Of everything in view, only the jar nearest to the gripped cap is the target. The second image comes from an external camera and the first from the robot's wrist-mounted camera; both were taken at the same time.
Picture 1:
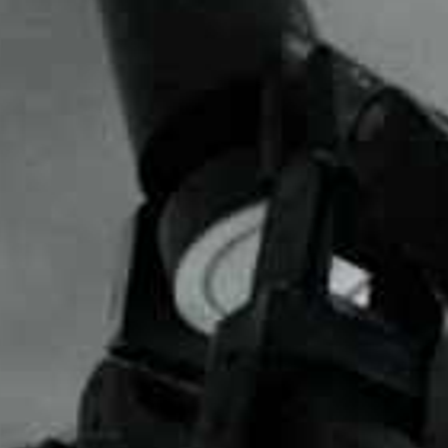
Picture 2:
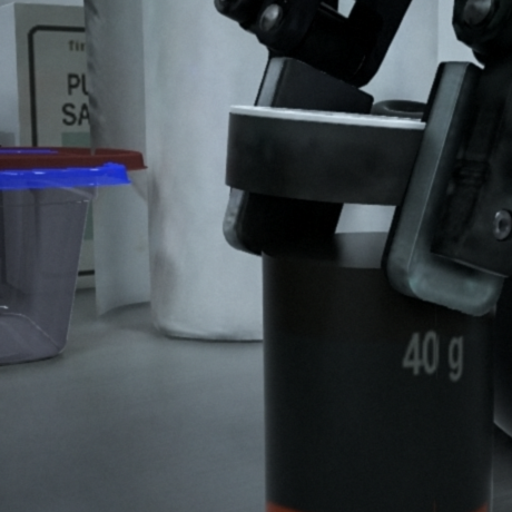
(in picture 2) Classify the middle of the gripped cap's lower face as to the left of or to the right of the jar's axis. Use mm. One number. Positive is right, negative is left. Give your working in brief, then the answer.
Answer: Leading end at [345, 191], jar at [379, 246]
Gap along the axis ≈ 9.7 mm
Pushed straight on, it lands at [345, 247]
Its miss has a component of 34.0 px left
Scale that way ≈ 5.8 px/mm
Offset = 34.0 / 5.8 = 5.9 mm
Answer: -5.9
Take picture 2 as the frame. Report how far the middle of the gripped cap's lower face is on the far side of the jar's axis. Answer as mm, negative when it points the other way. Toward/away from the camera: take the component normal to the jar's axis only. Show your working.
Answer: Picture 2: leading end at [345, 191], jar at [379, 246]
Picture 1: leading end at [273, 215], jar at [250, 155]
Let g be the gap along the axis, d the offset away from picture 2's camera, and s the offset to the right in picture 2
s ≈ -5.9 mm
In picture 2 it looks 9.5 mm out along the axis: 0.99 g + 0.14 d = 9.5
In picture 1 it looks 0.6 mm across the axis (right is positive): -1.0 d - 0.03 s = 0.6
Solving: g = 9.7 mm, d = -0.4 mm
Answer: -0.4
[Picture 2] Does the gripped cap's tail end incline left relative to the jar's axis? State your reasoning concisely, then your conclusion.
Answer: Leading end at [345, 191]
10 mm back along its center line: [349, 132]
If it were straight, that would be at [345, 132]
The difference has a component of 4.6 px right
At about 5.89 px/mm, that's 4.6 / 5.89 = 0.8 mm
Its tail end leans asin(0.8 / 10) = 5° that way, so its leading end points left
Answer: no
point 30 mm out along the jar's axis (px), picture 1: [298, 296]
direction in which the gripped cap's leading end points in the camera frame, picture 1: [-0.21, -0.59, 0.78]
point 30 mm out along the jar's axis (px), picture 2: [379, 71]
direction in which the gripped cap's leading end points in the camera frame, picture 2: [-0.08, 0.99, 0.11]
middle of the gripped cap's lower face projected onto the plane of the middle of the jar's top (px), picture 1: [259, 173]
